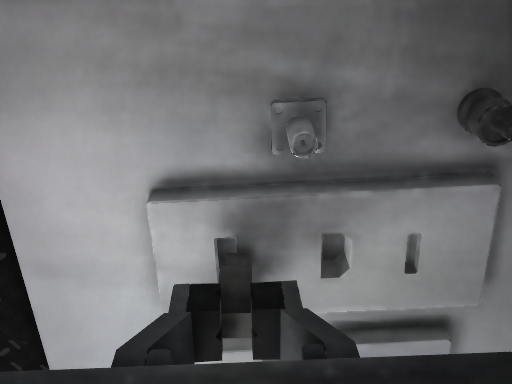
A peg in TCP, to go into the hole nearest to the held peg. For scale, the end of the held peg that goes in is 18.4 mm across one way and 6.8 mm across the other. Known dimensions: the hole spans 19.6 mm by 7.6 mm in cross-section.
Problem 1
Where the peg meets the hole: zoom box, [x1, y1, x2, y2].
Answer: [150, 180, 310, 340]
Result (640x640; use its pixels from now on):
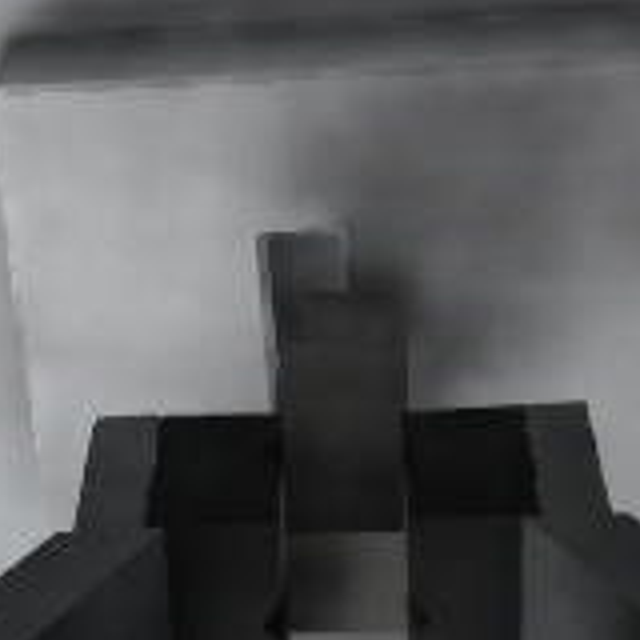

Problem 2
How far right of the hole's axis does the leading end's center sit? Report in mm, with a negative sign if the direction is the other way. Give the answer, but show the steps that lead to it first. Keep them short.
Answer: Leading end at (348, 379), hole at (307, 327)
Gap along the axis ≈ 2.8 mm
Pushed straight in, it lands at (348, 361)
Its miss has a component of 41.5 px right
Scale that way ≈ 11.55 px/mm
Offset = 41.5 / 11.55 = 3.6 mm
Answer: 3.6

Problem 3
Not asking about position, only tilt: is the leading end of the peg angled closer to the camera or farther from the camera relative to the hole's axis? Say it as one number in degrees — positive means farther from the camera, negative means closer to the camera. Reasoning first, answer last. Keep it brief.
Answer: If it were straight, the peg would be seen about 35° from end-on
It's seen about 36° from end-on
Its rear end leans 36 - 35 = 1° farther from the camera, so its leading end points closer to the camera
Answer: -1

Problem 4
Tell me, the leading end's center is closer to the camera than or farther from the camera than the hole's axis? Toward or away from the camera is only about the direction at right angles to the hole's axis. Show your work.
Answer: Leading end at (348, 379), hole at (307, 327)
Gap along the axis ≈ 2.8 mm
Pushed straight in, it lands at (348, 361)
Its miss has a component of 32.6 px farther from the camera
Scale that way ≈ 9.61 px/mm
Offset = 32.6 / 9.61 = 3.4 mm
Answer: Farther

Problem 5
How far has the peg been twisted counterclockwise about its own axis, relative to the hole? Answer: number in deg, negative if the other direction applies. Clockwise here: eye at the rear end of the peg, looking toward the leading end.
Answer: -2

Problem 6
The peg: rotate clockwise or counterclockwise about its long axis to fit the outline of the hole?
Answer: Counterclockwise

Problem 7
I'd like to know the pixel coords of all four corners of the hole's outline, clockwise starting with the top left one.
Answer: (255, 232), (345, 228), (357, 418), (271, 422)

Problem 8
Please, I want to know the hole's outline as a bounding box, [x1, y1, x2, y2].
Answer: [255, 228, 357, 422]

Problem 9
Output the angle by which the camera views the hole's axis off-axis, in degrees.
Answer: 34

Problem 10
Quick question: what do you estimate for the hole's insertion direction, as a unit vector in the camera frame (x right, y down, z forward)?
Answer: [-0.03, -0.44, 0.90]

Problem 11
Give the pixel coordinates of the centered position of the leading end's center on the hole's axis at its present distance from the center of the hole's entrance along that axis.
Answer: (306, 346)
